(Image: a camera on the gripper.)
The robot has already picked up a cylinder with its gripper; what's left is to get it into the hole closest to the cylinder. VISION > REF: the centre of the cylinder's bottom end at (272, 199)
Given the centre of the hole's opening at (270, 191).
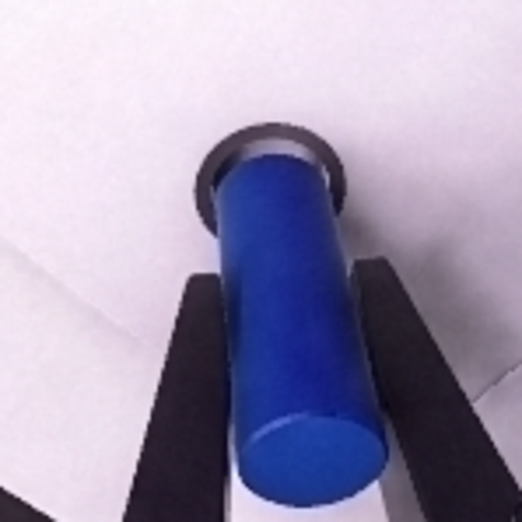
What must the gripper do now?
Tilt the cylinder's rear end 2° right and 6° closer to the camera, pivoting on its leading end. Then slide it straight in.
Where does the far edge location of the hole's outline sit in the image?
(281, 240)
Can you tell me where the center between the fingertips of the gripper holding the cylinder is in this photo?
(272, 279)
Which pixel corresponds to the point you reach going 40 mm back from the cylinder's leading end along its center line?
(304, 404)
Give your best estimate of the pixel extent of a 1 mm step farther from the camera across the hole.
6.0
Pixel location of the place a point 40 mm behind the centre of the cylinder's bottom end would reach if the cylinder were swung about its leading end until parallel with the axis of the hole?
(312, 375)
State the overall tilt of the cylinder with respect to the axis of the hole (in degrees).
6°
